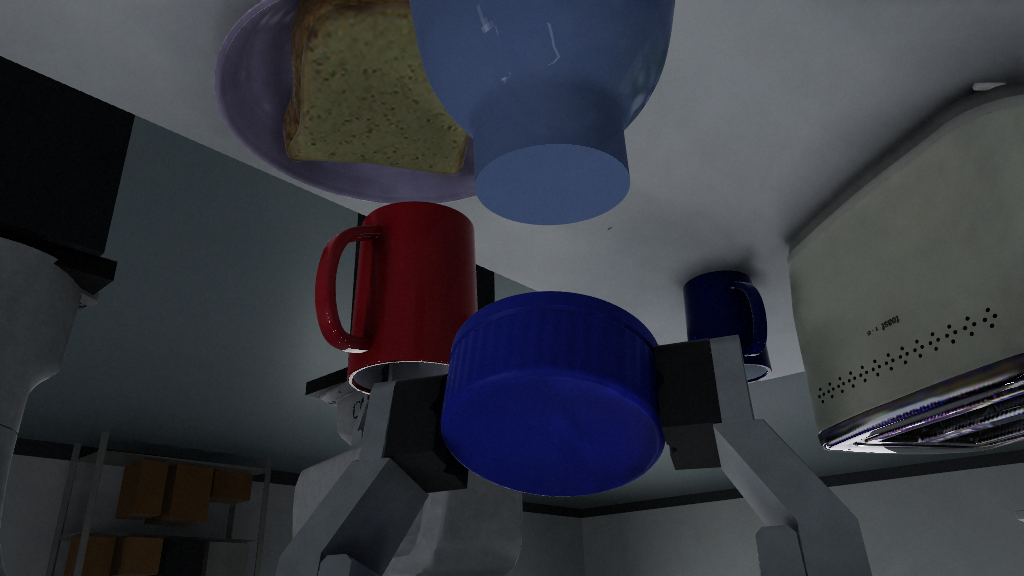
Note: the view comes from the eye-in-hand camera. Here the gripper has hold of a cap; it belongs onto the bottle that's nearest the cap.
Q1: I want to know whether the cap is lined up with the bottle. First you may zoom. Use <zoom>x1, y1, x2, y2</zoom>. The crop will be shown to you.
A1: <zoom>340, 0, 850, 510</zoom>
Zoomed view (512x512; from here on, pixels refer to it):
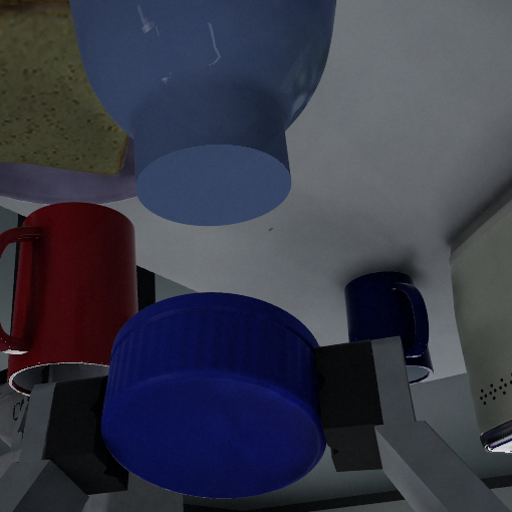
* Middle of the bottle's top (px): (213, 189)
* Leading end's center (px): (216, 365)
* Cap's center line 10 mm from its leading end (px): (213, 407)
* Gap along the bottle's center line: 43 mm
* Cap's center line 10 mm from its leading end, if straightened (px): (219, 416)
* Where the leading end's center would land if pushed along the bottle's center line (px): (205, 175)
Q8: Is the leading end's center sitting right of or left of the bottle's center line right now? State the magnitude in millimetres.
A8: 2 mm left
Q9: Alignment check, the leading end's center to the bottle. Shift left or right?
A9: Right
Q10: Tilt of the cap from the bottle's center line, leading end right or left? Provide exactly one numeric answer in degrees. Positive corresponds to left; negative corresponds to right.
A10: -5.2
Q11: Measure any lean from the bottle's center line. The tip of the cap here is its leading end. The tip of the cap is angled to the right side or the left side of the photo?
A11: It is angled to the right side.
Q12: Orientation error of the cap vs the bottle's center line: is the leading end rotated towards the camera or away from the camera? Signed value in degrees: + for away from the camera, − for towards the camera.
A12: 22.0
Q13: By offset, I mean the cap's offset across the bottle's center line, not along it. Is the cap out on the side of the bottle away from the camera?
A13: No
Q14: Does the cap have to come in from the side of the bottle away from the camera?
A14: No
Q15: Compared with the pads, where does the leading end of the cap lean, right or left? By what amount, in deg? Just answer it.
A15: 0.6° right
